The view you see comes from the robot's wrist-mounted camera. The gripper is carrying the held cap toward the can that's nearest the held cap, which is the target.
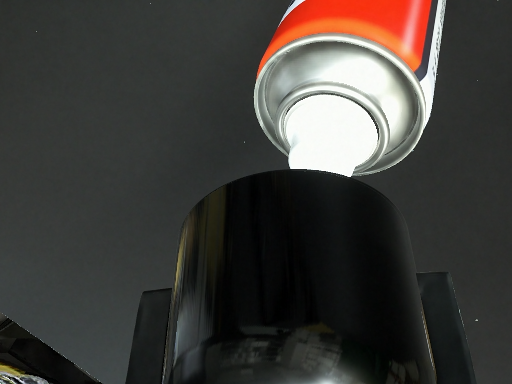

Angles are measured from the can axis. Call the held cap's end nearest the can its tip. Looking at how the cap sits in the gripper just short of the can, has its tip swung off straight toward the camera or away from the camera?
Its tip has swung 4° away from the camera.

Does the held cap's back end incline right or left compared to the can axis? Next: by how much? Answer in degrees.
right, 16°

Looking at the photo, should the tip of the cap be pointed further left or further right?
It should be pointed further right.

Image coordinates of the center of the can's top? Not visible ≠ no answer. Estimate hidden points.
(319, 167)

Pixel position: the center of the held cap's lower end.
(292, 251)

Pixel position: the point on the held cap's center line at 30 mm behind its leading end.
(297, 372)

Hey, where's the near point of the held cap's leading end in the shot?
(315, 168)

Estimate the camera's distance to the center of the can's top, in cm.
15.2 cm

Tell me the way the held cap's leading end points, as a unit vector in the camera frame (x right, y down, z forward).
[0.01, -0.72, 0.70]

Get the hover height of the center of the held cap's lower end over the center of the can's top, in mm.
28.9 mm

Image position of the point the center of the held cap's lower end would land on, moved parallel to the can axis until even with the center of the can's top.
(318, 167)

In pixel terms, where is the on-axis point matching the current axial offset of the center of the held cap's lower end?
(292, 251)
